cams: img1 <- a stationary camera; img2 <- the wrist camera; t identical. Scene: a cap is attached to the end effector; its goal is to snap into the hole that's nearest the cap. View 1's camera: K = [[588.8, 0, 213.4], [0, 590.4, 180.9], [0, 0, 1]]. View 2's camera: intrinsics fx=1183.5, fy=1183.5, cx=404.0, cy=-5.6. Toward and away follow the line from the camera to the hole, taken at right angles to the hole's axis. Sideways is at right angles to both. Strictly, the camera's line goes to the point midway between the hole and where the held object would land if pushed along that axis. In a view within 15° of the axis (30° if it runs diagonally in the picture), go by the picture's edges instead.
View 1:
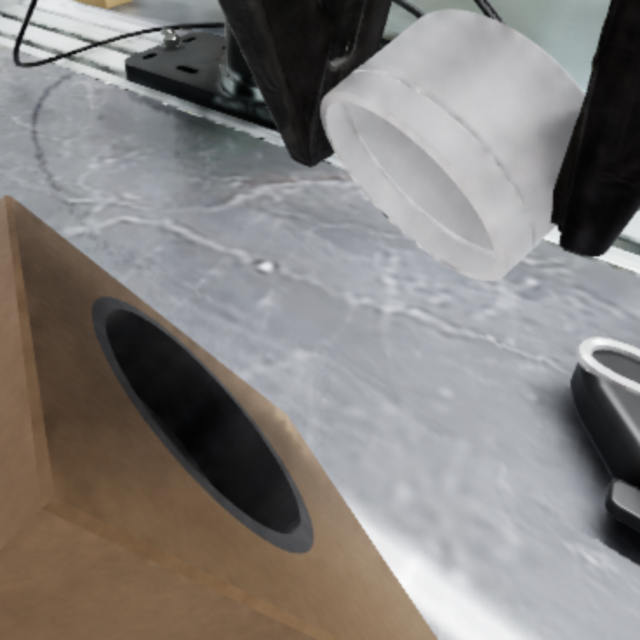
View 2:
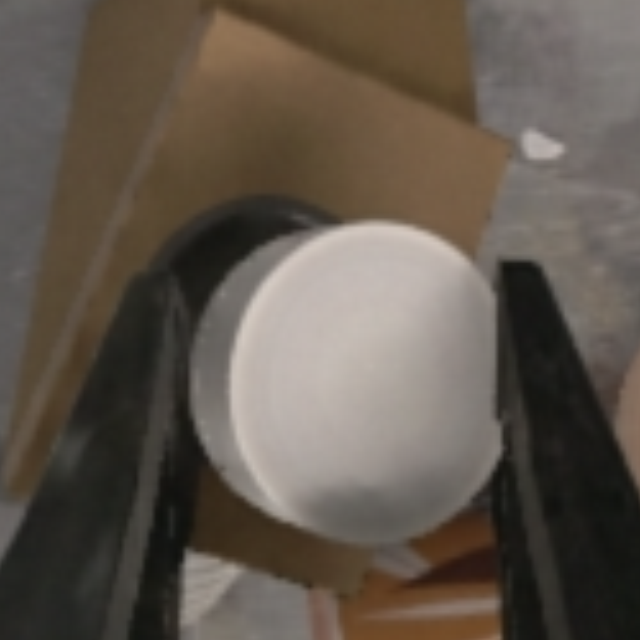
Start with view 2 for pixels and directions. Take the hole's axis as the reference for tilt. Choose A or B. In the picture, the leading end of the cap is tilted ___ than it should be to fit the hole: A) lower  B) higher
A

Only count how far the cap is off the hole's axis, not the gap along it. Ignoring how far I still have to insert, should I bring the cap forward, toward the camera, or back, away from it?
I should bring it back.
